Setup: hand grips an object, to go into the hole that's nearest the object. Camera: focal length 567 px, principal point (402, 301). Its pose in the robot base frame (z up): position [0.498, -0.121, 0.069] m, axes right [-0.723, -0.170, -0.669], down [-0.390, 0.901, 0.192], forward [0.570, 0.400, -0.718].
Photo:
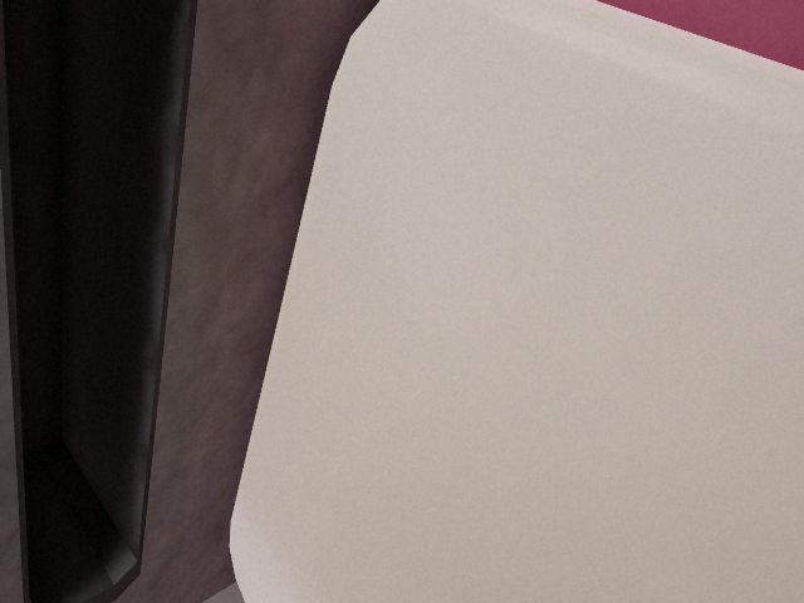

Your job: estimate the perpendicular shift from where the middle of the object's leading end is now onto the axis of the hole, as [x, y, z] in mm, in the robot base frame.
[0.7, 4.9, 19.2]
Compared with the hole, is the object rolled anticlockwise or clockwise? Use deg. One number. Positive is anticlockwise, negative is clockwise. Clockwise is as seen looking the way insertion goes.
-1
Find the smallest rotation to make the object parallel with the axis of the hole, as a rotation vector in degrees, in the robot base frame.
[0, 0, 1]
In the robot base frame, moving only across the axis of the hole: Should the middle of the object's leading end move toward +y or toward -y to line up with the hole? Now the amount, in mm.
+y, 4.9 mm
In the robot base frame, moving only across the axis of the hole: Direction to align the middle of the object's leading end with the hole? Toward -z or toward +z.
+z
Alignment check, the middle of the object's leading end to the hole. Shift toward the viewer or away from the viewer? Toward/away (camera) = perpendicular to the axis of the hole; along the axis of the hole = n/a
Toward
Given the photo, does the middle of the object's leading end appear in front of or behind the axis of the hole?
Behind
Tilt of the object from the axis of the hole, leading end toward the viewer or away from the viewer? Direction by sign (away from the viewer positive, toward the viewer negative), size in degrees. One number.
-1
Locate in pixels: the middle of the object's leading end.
(300, 334)
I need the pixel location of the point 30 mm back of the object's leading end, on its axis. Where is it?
(498, 514)
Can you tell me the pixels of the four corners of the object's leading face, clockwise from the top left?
(334, 19), (416, 40), (281, 507), (219, 541)
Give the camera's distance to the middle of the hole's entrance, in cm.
6.9 cm
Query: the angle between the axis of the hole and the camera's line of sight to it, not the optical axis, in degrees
44 degrees
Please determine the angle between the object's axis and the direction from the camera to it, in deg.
54 degrees
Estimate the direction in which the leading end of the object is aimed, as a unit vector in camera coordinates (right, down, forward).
[-0.69, -0.52, 0.50]
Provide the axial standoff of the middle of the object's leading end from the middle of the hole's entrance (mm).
9.4 mm
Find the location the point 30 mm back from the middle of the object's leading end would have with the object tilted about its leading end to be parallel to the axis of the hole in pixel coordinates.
(499, 512)
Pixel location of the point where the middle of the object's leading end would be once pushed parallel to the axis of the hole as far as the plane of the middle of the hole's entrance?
(255, 294)
